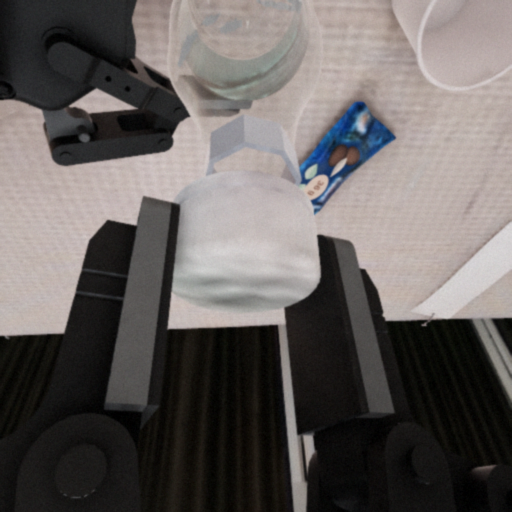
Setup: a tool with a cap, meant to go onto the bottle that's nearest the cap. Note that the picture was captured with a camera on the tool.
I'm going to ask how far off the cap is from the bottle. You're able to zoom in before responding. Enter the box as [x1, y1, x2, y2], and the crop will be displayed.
[90, 30, 370, 310]
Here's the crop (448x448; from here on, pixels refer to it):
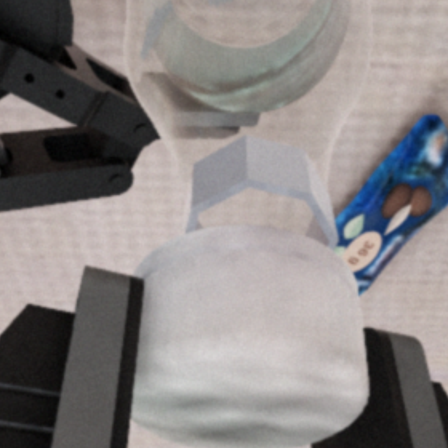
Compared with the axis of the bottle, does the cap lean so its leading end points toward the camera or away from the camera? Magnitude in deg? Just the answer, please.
Toward, 13°
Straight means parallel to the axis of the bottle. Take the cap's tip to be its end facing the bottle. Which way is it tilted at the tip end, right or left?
right
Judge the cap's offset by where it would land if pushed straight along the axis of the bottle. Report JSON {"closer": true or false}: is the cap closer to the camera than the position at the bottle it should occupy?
{"closer": true}
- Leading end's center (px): (244, 301)
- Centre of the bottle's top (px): (258, 249)
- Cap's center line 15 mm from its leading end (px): (243, 398)
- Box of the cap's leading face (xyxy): [130, 224, 357, 356]
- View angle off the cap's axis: 55°
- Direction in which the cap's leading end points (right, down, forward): [-0.01, -0.87, 0.49]
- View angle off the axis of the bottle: 37°
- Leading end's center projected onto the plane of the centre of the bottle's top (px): (242, 228)
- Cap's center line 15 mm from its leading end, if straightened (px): (246, 383)
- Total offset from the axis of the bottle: 4.9 mm
